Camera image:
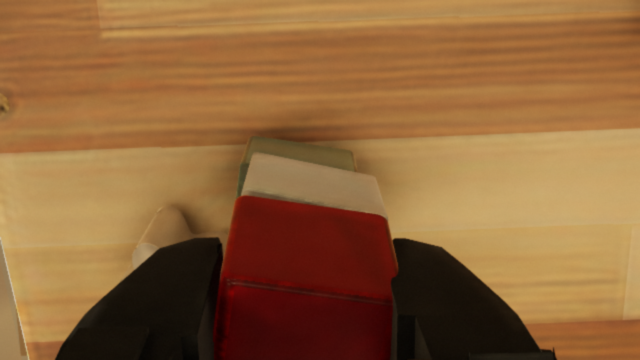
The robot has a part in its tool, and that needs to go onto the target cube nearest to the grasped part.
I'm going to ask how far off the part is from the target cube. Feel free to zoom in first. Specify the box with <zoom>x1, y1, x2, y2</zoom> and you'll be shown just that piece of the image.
<zoom>170, 60, 470, 360</zoom>
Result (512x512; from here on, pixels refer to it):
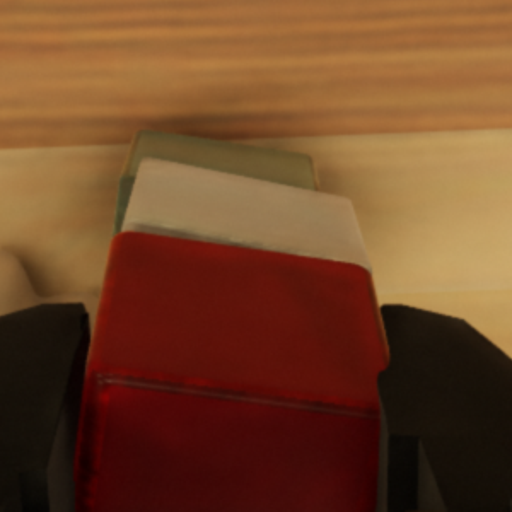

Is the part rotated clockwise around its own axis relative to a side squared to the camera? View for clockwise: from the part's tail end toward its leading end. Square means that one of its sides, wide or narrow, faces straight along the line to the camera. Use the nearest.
yes

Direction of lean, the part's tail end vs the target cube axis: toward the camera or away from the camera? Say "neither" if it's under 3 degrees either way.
away

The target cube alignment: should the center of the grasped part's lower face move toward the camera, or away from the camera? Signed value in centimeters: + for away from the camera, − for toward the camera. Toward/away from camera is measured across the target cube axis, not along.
0.19

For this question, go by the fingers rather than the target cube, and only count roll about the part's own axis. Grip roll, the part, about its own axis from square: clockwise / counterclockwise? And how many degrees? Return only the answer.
clockwise, 10.3 degrees

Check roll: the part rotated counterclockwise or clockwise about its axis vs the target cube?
counterclockwise

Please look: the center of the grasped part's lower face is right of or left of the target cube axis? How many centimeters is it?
left, 0.01 cm
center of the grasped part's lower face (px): (223, 356)
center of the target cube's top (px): (224, 355)
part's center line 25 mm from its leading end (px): (220, 495)
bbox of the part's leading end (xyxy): [85, 224, 371, 474]
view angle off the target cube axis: 24.9 degrees
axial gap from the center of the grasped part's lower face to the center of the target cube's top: 0.43 cm
